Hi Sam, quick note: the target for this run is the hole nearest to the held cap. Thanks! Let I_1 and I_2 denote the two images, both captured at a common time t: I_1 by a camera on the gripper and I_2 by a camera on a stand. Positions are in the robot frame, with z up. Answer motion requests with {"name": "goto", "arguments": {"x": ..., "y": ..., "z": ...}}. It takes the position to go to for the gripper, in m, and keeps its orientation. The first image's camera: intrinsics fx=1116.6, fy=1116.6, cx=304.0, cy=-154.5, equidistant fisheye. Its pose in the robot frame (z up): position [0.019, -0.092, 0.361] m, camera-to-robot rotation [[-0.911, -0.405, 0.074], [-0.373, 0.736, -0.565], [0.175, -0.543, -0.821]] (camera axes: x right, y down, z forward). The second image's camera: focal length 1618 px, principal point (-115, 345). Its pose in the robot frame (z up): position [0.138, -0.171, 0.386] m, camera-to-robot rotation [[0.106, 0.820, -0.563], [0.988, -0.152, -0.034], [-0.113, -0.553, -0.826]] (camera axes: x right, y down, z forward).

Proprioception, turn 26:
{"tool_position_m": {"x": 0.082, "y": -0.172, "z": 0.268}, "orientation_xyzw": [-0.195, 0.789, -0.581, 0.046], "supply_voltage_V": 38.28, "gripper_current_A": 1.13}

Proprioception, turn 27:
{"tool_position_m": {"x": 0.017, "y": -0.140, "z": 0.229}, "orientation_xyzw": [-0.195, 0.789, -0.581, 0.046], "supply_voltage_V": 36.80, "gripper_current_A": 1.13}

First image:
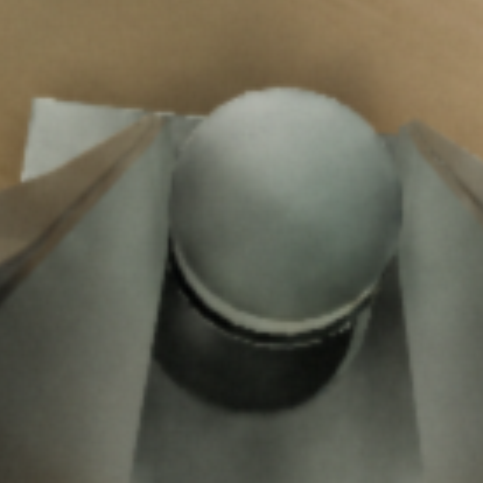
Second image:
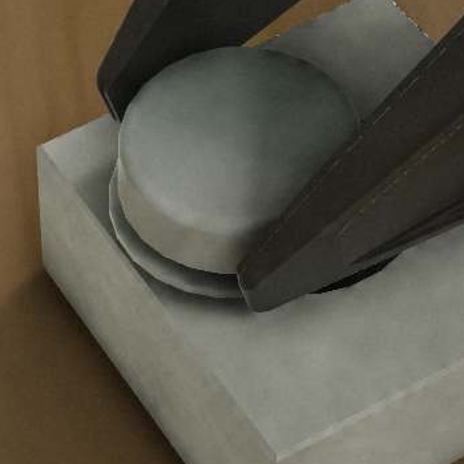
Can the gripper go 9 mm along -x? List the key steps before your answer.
Now at {"x": 0.017, "y": -0.140, "z": 0.229}
Move by {"x": -0.009, "y": 0.000, "z": 0.000}
x: 0.017 - 0.009 = 0.008
y: -0.140 + 0.000 = -0.140
z: 0.229 + 0.000 = 0.229
=> {"name": "goto", "arguments": {"x": 0.008, "y": -0.140, "z": 0.229}}
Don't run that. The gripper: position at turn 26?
{"x": 0.082, "y": -0.172, "z": 0.268}
